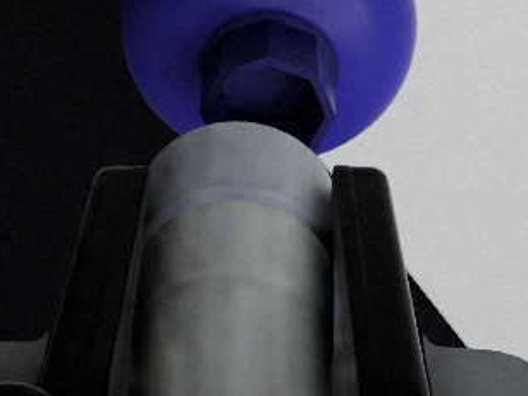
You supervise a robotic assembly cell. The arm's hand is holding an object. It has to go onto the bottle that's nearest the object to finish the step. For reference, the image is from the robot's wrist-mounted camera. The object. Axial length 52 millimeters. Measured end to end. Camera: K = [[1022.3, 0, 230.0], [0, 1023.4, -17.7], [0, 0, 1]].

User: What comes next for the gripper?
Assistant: Swing the object's back end 4 deg away from the camera, pivoting on its leading end. Move the object 3.7 mm right. Then slide it straight on.
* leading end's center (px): (237, 203)
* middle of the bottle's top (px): (267, 113)
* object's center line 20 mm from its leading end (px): (233, 311)
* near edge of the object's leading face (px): (239, 118)
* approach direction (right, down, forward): [0.04, -0.47, 0.88]
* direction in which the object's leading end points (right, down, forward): [0.03, -0.40, 0.92]
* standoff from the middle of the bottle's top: 20.6 mm
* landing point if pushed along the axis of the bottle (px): (242, 110)
